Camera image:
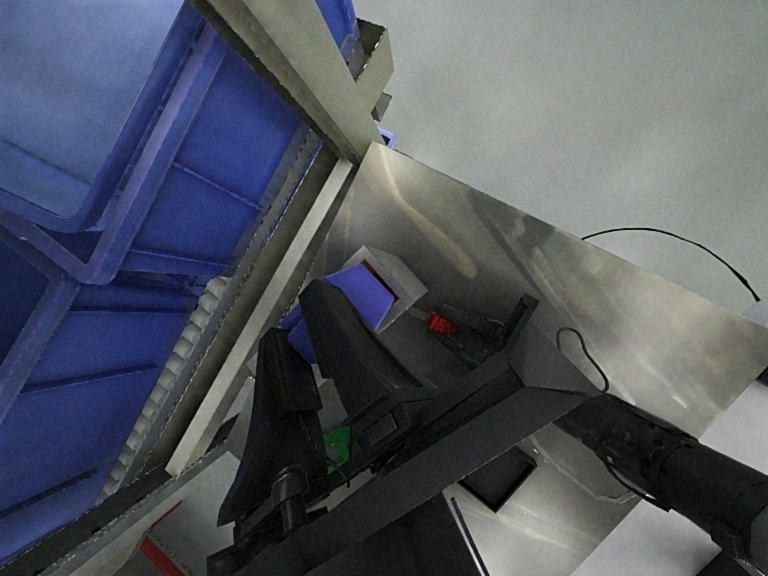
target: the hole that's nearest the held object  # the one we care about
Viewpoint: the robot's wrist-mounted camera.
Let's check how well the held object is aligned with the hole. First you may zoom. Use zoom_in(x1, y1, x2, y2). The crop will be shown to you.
zoom_in(280, 220, 450, 390)
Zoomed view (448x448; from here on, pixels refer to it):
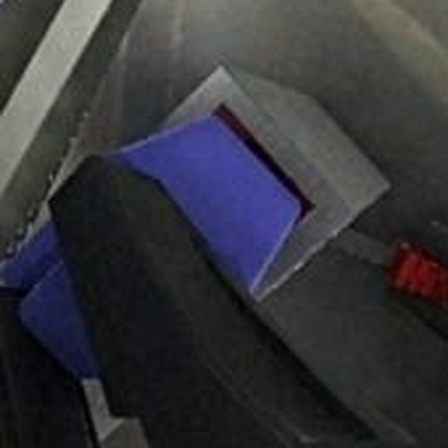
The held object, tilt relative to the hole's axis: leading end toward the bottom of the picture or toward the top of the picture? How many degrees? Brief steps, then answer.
Leading end at (210, 205)
50 mm back along its center line: (151, 257)
If it were straight, that would be at (140, 224)
The difference has a component of 34.7 px toward the bottom of the picture
At about 4.07 px/mm, that's 34.7 / 4.07 = 8.5 mm
Its tail end leans asin(8.5 / 50) = 10° that way, so its leading end points toward the top of the picture
Answer: 10 degrees up
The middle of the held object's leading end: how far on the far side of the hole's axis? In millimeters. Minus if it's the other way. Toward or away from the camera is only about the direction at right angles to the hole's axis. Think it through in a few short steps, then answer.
Leading end at (210, 205), hole at (217, 202)
Gap along the axis ≈ 6.4 mm
Pushed straight in, it lands at (217, 204)
Its miss has a component of 0.4 px further from the camera
Scale that way ≈ 2.87 px/mm
Offset = 0.4 / 2.87 = 0.1 mm
Answer: 0.1
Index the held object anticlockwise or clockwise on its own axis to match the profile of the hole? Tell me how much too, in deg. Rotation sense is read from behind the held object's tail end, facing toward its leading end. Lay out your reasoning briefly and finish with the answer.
Across its leading end, its midline runs from (163, 157) to (257, 253)
Matched to the hole, that would run from (164, 157) to (256, 254)
So it's rolled about 1° anticlockwise
Answer: 1 degree clockwise
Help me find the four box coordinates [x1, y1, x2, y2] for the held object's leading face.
[120, 109, 306, 296]
